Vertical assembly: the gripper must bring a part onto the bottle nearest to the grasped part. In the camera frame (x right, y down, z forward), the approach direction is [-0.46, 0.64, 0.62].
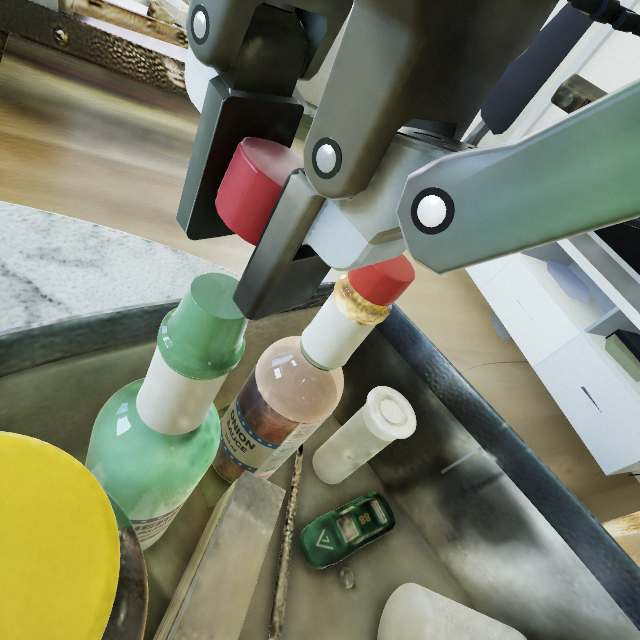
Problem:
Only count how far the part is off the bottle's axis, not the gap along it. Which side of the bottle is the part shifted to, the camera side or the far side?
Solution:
The far side, 1 mm.
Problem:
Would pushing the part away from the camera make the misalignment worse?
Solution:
Yes
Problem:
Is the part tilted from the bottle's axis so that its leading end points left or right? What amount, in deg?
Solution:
Left, 4°
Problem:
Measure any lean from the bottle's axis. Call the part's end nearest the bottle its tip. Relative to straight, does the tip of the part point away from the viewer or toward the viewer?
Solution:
toward
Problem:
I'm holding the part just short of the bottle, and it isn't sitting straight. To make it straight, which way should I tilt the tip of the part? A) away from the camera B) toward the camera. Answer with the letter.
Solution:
A
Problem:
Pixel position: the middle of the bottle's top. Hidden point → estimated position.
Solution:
(223, 295)
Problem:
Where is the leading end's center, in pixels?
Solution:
(262, 222)
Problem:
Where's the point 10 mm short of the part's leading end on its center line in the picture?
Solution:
(281, 187)
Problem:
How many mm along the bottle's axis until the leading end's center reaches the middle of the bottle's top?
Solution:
25 mm
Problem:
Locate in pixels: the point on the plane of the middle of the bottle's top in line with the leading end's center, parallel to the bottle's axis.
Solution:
(229, 293)
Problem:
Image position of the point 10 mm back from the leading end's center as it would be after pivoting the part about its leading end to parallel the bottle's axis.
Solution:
(278, 186)
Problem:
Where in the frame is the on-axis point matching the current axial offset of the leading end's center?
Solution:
(255, 222)
